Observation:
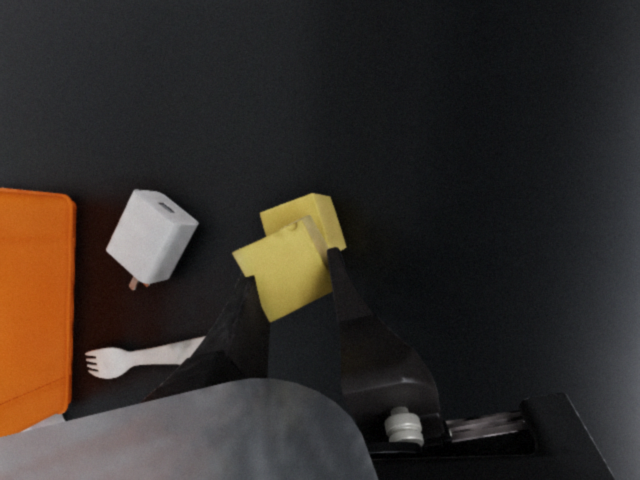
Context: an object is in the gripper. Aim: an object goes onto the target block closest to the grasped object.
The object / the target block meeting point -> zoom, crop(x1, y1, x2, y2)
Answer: crop(160, 130, 390, 360)
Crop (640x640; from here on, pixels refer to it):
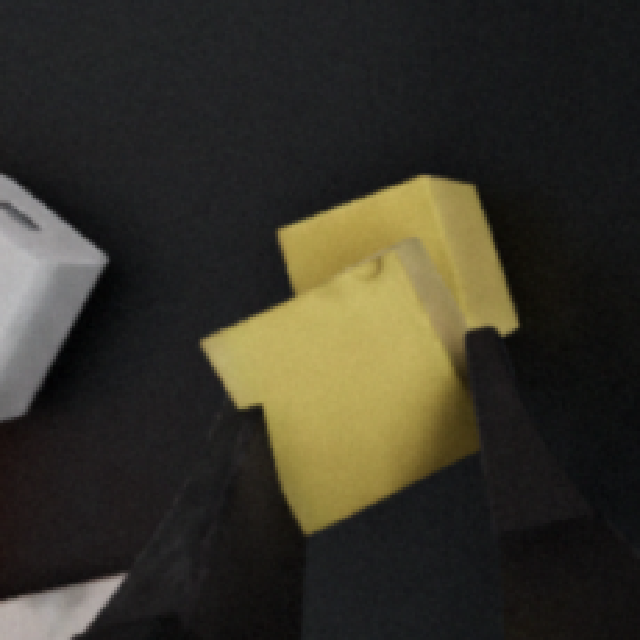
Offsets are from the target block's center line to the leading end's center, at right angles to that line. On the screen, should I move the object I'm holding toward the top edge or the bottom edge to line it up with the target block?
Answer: top
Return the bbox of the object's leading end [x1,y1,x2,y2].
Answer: [263, 232, 507, 475]
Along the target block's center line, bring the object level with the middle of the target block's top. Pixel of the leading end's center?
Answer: (400, 352)
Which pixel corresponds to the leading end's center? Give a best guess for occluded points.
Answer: (384, 356)
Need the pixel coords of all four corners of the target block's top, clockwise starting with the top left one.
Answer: (274, 228), (424, 174), (474, 345), (320, 389)
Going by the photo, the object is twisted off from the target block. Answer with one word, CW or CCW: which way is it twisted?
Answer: CCW
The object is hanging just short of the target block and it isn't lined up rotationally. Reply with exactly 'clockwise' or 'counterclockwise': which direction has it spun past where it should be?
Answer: counterclockwise
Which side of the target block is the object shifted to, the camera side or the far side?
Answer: The camera side, 3.7 mm.
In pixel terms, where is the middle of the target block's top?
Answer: (371, 284)
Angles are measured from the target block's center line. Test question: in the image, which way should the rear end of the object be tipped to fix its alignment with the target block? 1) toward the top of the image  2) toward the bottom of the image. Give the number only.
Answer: 1
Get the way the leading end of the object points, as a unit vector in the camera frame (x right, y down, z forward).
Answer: [0.11, -0.12, 0.99]
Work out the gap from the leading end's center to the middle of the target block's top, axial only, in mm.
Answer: 8.0
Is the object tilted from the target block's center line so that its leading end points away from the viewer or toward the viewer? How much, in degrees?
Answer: 12° away
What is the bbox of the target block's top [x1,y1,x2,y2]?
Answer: [274, 174, 474, 389]
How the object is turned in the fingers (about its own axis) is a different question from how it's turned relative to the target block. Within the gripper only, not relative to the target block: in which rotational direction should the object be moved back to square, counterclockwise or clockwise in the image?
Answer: Clockwise
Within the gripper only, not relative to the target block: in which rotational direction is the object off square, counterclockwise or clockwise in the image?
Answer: Counterclockwise
